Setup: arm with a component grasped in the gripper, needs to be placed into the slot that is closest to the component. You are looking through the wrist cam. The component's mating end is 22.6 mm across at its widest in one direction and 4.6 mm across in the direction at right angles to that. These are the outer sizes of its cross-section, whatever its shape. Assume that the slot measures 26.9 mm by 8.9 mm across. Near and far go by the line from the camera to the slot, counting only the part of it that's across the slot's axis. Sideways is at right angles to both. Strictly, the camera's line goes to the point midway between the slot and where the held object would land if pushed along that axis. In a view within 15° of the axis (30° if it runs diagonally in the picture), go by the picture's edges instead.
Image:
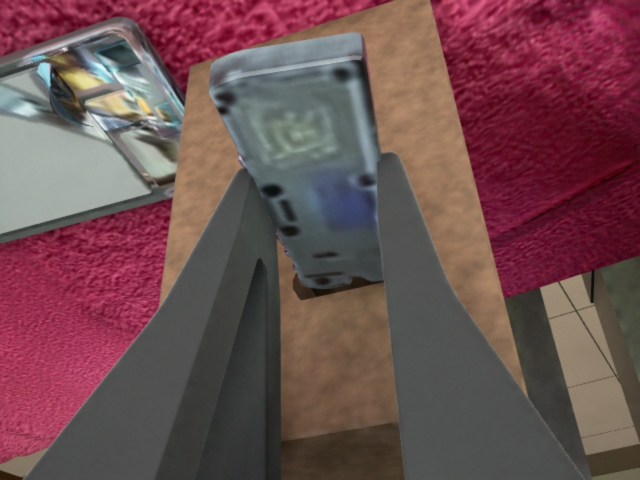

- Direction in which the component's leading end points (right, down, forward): [0.19, 0.49, 0.85]
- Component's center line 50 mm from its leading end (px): [303, 132]
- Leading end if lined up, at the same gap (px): [349, 270]
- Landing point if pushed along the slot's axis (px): [352, 279]

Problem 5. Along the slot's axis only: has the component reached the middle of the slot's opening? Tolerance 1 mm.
Yes
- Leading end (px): [351, 277]

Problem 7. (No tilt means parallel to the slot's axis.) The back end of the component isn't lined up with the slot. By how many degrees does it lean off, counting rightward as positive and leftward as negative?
+4.7°

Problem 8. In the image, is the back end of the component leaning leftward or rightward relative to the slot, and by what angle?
Rightward, 4.7°
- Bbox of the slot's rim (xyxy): [292, 242, 413, 302]

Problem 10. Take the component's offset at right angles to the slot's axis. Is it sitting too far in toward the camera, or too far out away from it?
Too far in toward the camera

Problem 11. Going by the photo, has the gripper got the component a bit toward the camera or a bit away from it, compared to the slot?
A bit toward the camera, 2.0 mm.
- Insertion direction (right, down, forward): [0.32, 0.58, 0.75]
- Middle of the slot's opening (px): [350, 272]
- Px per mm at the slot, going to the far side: 3.6

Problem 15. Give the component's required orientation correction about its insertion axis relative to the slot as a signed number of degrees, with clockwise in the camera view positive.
-3.4°

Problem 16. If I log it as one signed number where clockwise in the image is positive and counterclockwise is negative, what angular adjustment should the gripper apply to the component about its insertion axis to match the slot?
-3.4°
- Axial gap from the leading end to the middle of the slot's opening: 0.8 mm

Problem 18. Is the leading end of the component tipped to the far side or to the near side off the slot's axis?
Far side

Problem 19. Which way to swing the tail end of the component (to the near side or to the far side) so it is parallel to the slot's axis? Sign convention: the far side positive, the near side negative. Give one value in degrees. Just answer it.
9.8
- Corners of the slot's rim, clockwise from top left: [292, 269], [408, 242], [413, 275], [293, 302]
